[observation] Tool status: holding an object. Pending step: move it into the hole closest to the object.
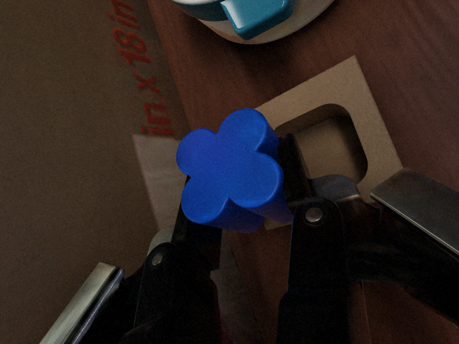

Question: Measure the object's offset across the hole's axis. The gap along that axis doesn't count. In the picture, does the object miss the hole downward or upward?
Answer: It misses downward in the picture.
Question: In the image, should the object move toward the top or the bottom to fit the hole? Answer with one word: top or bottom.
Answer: top
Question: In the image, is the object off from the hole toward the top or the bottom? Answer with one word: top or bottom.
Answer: bottom
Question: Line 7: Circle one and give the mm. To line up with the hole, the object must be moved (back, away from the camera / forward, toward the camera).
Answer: Forward, toward the camera, 20 mm
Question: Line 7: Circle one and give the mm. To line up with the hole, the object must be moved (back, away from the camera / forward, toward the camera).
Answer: Forward, toward the camera, 20 mm
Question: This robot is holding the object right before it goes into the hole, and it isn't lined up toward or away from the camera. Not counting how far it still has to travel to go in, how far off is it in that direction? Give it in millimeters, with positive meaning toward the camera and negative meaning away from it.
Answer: -20 mm
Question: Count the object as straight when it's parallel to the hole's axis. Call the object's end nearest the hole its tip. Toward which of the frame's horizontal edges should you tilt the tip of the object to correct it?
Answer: Toward the top edge
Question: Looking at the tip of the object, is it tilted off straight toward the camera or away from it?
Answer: Away
